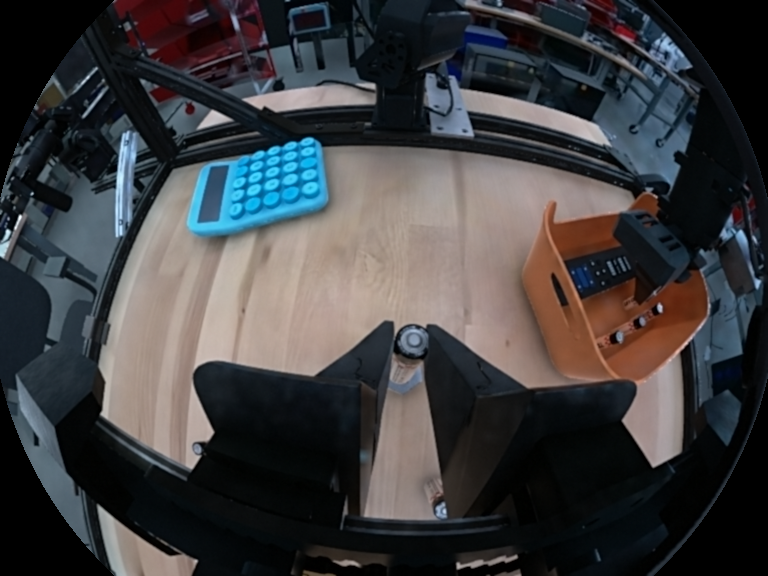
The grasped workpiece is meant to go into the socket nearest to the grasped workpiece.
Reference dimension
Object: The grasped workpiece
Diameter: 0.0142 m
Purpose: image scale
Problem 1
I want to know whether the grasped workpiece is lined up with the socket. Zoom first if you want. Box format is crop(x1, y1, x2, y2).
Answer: crop(340, 330, 440, 430)
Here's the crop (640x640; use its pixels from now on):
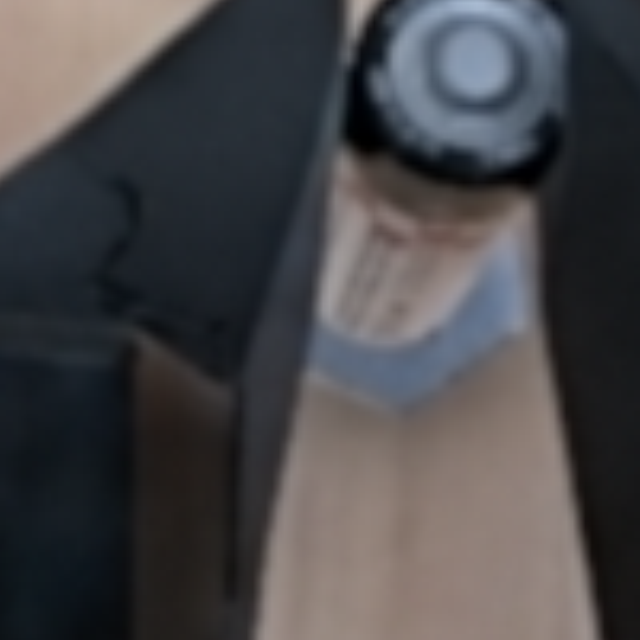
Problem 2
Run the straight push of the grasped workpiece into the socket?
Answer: No. Tilt the grasped workpiece's tail end 4° left and 9° down in the image, pivoting on its leading end. Move the grasped workpiece 1.6 mm right and 2.4 mm up in the image. Then slide it straight in.
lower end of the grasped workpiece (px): x=382, y=265
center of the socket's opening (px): x=389, y=262
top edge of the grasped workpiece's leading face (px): x=380, y=185
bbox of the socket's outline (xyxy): [303, 178, 475, 347]
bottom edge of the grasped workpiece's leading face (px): x=384, y=347
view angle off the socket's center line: 6°
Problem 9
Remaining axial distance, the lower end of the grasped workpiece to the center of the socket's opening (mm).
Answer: Unclear from nearly end-on: about 20 to 39 mm. A side view would settle it.
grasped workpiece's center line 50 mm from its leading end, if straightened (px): x=412, y=188
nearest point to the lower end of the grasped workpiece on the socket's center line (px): x=400, y=237
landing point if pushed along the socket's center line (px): x=373, y=287
